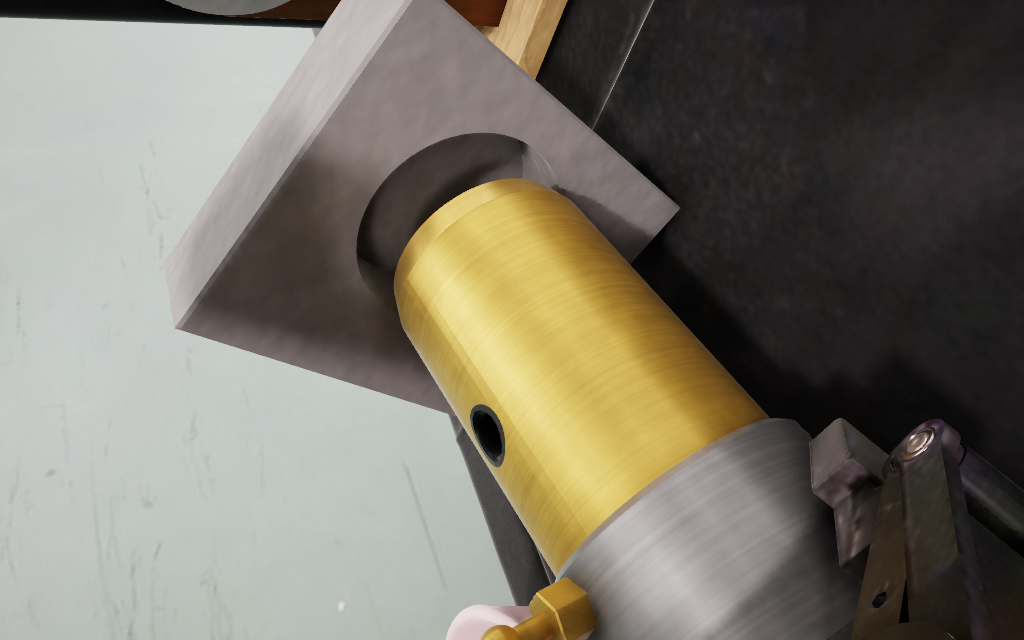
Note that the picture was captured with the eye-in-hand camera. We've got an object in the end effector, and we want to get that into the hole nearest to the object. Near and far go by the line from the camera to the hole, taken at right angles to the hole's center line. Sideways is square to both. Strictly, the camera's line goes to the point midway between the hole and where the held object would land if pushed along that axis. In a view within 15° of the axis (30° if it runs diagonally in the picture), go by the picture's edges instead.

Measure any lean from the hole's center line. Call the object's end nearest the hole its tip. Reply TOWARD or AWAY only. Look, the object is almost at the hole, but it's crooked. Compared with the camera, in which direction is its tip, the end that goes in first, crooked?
TOWARD
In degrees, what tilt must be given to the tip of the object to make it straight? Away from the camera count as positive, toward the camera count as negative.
+11°
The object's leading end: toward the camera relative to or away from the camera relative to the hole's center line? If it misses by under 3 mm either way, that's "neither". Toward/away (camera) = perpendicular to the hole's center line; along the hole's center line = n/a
away
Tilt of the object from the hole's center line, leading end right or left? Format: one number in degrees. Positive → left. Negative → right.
1
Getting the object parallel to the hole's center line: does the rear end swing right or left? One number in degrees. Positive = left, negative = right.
1
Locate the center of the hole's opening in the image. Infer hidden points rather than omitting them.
(464, 235)
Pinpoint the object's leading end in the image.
(480, 256)
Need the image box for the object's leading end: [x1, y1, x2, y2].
[392, 176, 561, 326]
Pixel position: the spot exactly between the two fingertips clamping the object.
(734, 588)
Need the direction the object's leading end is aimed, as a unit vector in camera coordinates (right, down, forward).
[-0.51, -0.69, 0.52]
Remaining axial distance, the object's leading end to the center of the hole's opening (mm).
5 mm
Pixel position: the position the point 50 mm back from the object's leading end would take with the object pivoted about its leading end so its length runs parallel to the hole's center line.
(581, 397)
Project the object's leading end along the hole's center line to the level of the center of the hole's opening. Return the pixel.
(473, 245)
